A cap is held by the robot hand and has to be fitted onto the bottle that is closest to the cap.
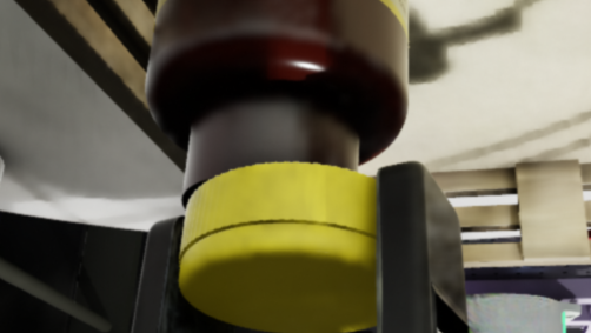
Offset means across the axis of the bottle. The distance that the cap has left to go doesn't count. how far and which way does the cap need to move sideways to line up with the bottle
6 mm left

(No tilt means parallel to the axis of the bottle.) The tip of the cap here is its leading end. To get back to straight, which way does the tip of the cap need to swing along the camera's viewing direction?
Toward the camera

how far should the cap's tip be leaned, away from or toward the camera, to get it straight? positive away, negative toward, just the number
-7°

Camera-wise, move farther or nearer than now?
Farther

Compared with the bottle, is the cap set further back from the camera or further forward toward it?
Further forward

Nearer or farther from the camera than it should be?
nearer
